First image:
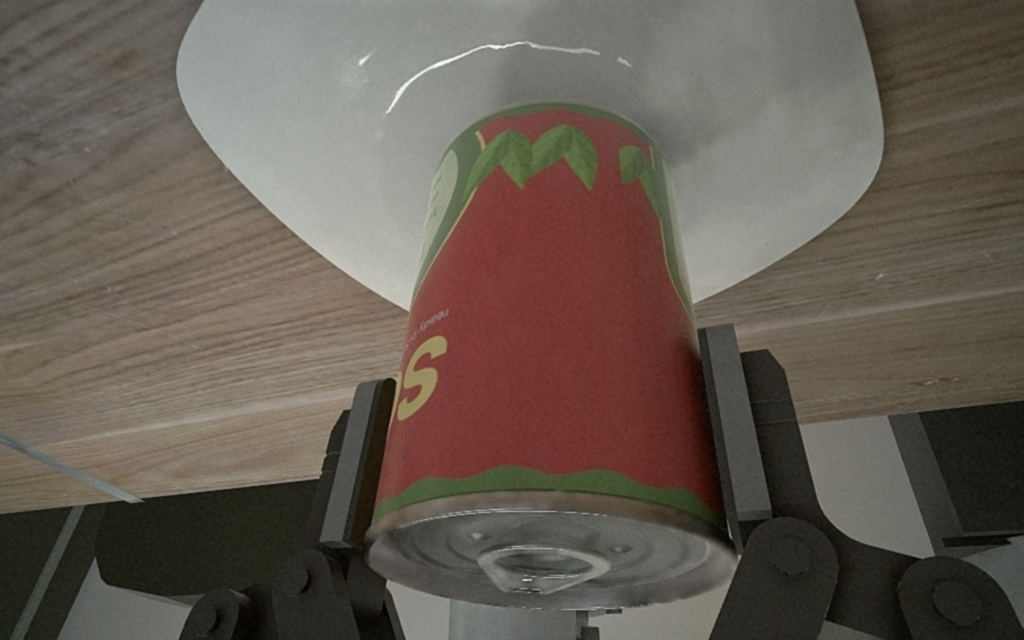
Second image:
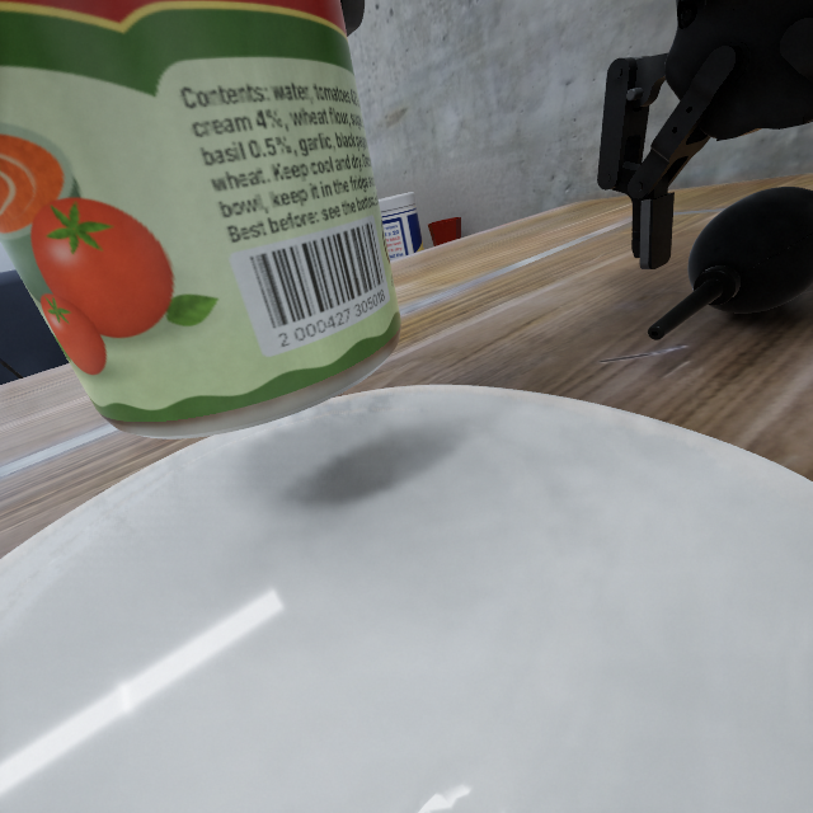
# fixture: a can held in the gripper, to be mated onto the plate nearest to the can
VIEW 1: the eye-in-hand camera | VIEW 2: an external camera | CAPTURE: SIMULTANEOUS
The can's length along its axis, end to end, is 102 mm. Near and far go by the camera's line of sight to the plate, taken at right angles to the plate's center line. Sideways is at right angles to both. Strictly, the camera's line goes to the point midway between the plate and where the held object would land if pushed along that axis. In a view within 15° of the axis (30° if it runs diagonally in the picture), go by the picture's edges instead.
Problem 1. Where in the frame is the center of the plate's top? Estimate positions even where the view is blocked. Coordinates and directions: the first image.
(530, 190)
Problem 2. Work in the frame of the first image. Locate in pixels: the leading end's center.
(551, 194)
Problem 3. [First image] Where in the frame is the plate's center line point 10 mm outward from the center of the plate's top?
(529, 210)
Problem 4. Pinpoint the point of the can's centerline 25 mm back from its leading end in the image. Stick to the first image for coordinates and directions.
(550, 260)
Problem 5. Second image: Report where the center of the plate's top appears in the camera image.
(275, 537)
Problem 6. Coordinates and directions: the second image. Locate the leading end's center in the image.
(264, 367)
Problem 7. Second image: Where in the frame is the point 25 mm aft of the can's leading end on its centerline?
(225, 256)
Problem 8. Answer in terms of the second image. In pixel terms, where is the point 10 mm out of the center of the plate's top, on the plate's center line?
(259, 499)
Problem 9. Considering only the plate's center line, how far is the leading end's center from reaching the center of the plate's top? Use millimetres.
28.9 mm
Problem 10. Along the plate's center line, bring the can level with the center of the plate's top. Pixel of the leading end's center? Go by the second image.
(302, 469)
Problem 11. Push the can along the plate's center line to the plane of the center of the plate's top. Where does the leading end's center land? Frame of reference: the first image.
(553, 131)
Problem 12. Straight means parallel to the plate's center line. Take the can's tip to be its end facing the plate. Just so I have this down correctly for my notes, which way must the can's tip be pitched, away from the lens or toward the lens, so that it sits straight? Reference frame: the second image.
Toward
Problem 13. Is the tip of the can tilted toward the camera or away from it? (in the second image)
away
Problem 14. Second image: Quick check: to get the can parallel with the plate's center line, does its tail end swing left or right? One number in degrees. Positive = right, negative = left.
-1
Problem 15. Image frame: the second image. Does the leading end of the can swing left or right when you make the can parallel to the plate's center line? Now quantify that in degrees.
1° right
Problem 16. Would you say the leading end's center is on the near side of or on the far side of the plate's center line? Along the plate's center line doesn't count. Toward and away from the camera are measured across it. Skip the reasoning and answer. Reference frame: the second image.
Far side
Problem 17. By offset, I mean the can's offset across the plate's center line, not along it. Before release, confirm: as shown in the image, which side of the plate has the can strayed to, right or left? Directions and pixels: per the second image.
Right
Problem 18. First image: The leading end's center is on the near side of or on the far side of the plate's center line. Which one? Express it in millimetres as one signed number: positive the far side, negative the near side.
-24.1
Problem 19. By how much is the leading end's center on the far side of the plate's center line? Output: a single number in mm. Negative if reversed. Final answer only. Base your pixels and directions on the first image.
-24.1
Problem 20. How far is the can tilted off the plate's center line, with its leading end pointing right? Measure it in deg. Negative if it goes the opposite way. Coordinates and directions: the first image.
-1
